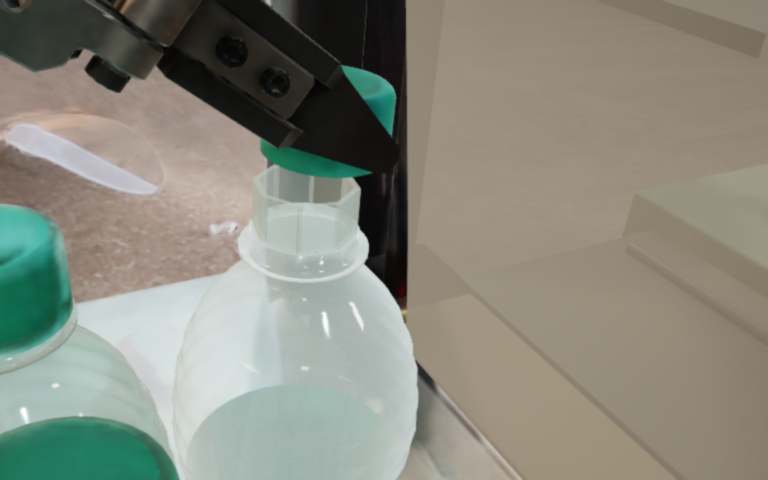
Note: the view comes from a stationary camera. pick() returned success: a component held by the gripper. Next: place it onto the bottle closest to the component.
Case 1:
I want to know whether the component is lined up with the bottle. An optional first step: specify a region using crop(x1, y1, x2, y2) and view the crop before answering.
crop(180, 50, 430, 300)
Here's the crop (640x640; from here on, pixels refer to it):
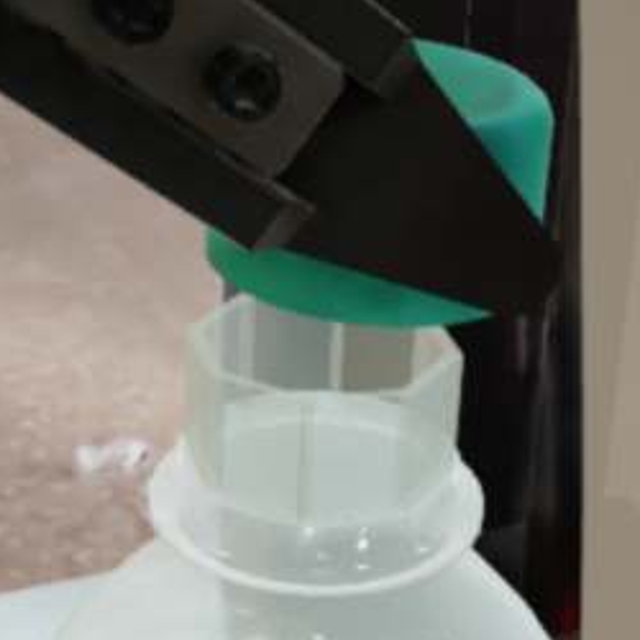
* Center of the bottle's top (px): (324, 341)
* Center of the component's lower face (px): (370, 261)
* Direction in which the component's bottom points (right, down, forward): [-0.12, 0.87, 0.48]
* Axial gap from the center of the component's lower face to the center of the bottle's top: 5.5 mm
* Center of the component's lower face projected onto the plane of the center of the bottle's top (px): (367, 314)
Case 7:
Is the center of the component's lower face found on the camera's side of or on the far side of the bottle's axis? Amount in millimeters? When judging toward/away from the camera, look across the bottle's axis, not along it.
Far side, 6.3 mm
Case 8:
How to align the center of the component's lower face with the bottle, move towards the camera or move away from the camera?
Towards
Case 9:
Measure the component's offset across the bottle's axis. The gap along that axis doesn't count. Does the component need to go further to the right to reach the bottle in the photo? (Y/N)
N
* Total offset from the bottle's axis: 7.4 mm
